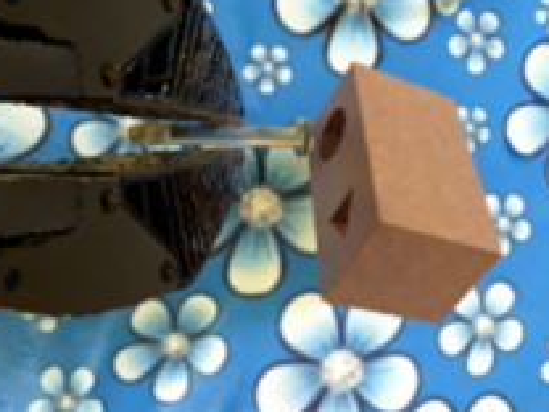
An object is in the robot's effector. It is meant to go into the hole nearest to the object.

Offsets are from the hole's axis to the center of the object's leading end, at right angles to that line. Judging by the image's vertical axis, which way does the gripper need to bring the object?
Up
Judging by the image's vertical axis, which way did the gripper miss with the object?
Down
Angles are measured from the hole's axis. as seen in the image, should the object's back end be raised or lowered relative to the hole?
it should be raised.
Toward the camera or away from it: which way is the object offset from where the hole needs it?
Away
